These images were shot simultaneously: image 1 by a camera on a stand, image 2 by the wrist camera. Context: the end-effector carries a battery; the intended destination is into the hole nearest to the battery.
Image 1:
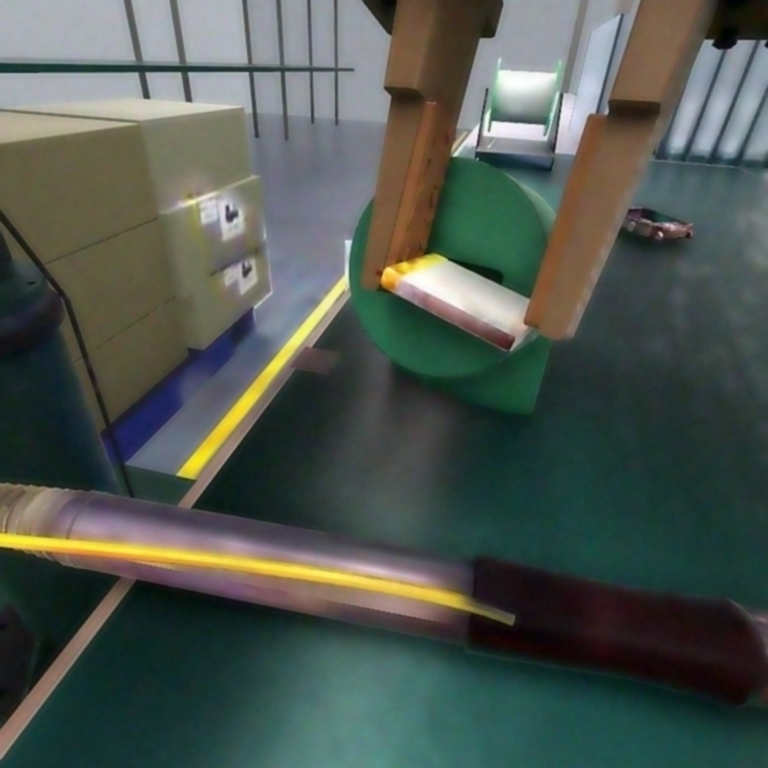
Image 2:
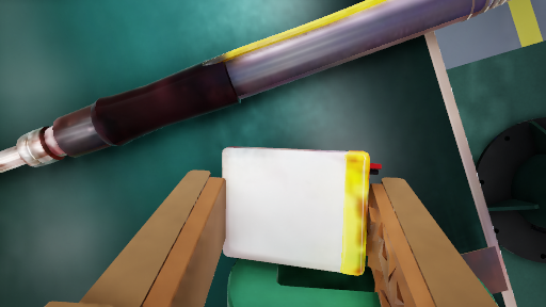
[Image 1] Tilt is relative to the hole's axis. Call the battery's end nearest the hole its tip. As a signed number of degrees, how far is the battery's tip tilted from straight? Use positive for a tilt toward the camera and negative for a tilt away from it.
+3°
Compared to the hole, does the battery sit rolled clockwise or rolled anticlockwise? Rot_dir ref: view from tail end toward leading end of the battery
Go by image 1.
Clockwise
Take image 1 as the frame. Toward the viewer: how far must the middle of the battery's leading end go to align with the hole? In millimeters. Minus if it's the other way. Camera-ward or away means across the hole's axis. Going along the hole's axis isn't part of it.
-11.9
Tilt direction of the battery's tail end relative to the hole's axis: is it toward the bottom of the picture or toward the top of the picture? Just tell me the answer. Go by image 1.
Down
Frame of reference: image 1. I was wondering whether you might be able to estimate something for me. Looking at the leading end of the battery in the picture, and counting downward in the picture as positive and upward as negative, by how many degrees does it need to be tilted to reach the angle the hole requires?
+12°
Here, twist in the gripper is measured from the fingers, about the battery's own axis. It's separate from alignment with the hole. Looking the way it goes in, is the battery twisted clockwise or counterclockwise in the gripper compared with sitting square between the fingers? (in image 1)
It's twisted clockwise in the gripper.
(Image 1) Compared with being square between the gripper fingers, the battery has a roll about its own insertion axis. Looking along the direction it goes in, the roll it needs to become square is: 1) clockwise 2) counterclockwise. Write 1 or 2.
2
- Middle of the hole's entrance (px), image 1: (437, 273)
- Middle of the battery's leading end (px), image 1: (485, 285)
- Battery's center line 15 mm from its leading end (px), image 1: (457, 305)
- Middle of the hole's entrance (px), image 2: (355, 278)
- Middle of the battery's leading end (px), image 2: (290, 263)
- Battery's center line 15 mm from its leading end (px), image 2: (293, 186)
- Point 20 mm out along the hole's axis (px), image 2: (364, 179)
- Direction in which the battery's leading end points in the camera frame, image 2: [-0.03, 1.00, 0.06]
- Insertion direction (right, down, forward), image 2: [-0.01, 0.96, 0.27]
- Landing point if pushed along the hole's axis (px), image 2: (290, 274)
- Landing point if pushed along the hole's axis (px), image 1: (488, 285)
